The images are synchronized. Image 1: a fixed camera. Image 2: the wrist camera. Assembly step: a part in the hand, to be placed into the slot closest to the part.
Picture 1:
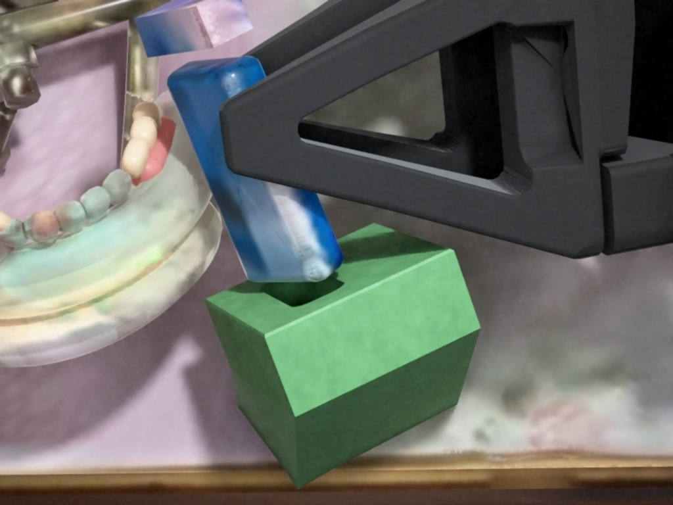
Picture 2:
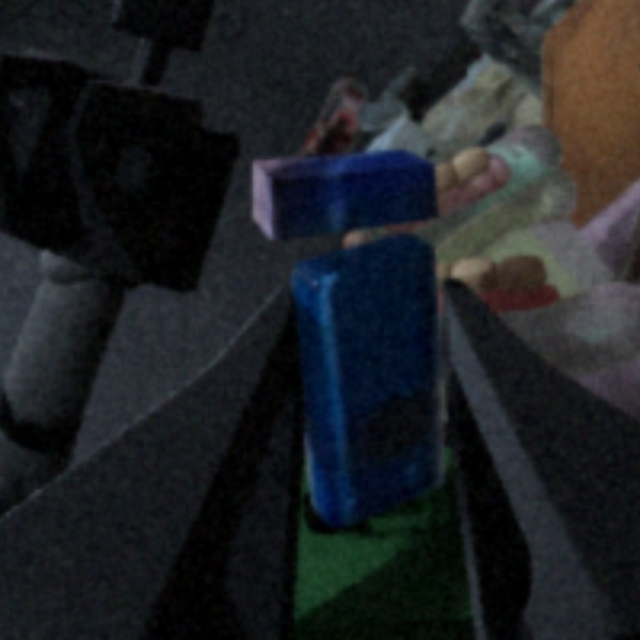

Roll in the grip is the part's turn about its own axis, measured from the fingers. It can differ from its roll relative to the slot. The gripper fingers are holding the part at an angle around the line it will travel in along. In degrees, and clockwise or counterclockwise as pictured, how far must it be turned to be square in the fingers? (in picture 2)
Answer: 30.9 degrees, clockwise
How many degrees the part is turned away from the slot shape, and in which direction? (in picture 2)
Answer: 23.5° counterclockwise
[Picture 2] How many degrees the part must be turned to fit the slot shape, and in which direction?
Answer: 23.5° clockwise
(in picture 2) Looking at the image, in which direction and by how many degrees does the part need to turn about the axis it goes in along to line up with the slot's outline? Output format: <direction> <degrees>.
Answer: clockwise 23.5
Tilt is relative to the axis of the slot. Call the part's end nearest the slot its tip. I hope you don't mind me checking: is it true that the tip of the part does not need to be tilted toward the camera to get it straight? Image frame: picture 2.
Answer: Yes
